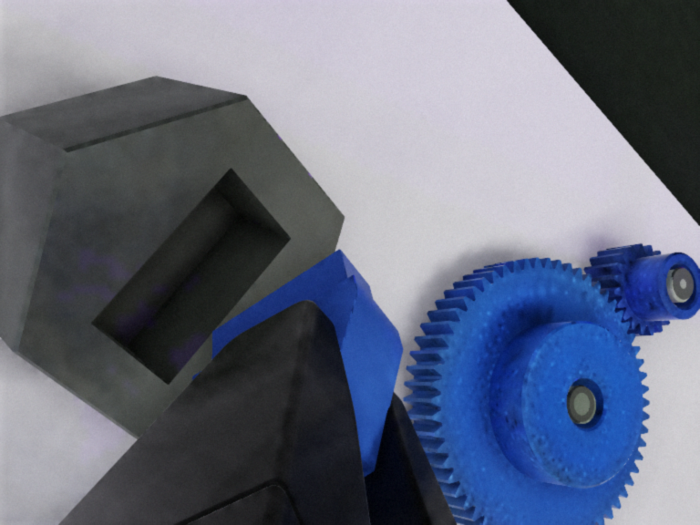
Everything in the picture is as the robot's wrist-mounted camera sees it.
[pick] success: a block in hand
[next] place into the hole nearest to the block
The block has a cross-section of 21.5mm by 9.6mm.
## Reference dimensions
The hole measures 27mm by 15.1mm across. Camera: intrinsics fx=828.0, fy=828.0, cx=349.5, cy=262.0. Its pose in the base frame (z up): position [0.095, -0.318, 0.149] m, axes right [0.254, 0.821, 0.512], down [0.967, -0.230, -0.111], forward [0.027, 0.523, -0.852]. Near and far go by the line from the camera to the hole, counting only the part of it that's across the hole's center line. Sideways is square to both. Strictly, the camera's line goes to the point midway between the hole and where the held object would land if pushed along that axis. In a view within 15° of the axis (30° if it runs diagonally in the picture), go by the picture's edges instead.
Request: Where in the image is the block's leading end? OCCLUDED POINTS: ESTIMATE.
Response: (291, 309)
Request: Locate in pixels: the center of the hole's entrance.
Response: (199, 277)
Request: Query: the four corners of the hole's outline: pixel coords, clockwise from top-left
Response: (230, 167), (293, 237), (168, 385), (90, 323)
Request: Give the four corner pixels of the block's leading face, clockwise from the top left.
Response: (211, 331), (339, 248), (371, 285), (245, 365)
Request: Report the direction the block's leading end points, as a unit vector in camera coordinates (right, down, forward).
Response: [-0.12, -0.52, 0.85]
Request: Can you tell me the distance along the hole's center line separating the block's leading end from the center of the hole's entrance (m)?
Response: 0.0191 m
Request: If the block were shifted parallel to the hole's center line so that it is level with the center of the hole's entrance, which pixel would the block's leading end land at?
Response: (215, 266)
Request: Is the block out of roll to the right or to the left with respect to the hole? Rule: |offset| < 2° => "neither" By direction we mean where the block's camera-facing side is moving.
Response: neither
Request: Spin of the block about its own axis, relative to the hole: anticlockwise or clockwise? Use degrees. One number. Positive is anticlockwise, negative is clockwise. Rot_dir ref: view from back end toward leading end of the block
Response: -1
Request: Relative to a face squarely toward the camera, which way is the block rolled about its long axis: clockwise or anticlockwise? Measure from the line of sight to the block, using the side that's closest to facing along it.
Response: Anticlockwise
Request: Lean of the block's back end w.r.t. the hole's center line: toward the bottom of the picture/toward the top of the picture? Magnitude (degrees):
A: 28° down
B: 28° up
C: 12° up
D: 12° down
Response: A
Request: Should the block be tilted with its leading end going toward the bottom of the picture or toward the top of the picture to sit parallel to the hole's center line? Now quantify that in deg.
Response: Down, 28°
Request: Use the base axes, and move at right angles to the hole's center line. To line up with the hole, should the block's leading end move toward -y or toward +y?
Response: -y
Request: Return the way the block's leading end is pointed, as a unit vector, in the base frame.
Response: [-0.51, 0.46, -0.73]
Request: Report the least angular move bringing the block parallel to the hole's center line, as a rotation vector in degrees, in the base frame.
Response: [-27, -11, 12]
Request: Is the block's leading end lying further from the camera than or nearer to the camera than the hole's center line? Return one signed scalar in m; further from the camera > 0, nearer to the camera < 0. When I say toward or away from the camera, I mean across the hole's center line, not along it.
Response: 0.0012
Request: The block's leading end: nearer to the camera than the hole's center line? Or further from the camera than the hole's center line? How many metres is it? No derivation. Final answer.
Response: Further, 0.0012 m
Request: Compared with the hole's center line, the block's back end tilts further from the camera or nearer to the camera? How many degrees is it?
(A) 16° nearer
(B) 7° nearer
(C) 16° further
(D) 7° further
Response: A
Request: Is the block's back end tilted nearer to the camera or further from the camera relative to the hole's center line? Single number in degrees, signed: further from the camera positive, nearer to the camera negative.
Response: -16
